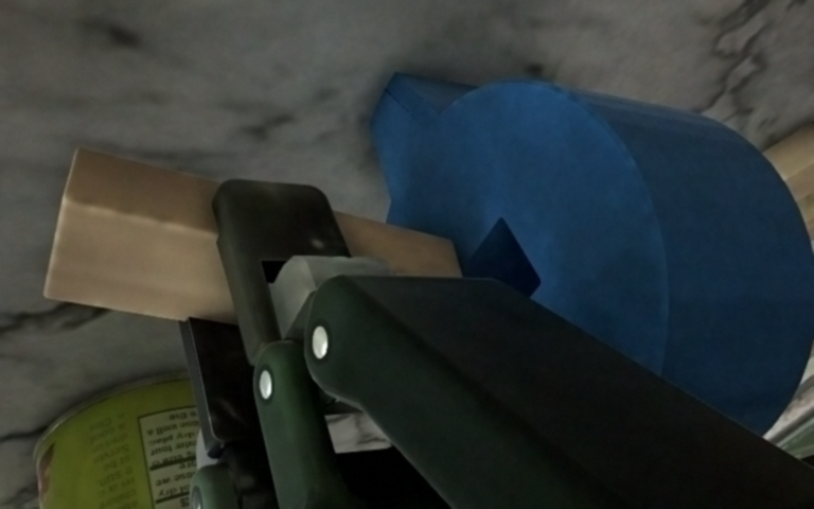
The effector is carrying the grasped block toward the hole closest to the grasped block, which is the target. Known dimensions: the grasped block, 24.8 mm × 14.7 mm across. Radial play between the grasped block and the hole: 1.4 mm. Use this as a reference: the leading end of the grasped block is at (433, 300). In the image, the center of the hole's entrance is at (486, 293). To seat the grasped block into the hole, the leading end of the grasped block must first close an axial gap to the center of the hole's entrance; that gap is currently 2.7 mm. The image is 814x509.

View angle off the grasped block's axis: 63°
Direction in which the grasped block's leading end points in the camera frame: [0.89, 0.21, 0.40]
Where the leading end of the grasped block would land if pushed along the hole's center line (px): (443, 300)
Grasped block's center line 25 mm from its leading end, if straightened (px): (332, 303)

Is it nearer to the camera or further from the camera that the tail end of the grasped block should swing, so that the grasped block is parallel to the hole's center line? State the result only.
Nearer

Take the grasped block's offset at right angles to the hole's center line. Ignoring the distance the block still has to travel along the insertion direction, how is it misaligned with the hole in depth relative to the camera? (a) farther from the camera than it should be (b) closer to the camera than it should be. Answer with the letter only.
a

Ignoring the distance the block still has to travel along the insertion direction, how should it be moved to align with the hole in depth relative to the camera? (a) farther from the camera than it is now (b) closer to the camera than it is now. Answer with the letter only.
b

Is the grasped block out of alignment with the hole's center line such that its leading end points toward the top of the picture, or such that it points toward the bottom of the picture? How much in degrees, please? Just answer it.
12° down

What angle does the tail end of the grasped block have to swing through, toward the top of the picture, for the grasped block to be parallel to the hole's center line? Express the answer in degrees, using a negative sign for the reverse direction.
-12

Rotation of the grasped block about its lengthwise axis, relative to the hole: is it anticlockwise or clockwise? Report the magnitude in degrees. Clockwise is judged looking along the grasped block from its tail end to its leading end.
2° anticlockwise

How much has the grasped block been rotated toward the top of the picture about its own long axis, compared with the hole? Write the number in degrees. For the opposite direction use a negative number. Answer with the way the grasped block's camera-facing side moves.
2
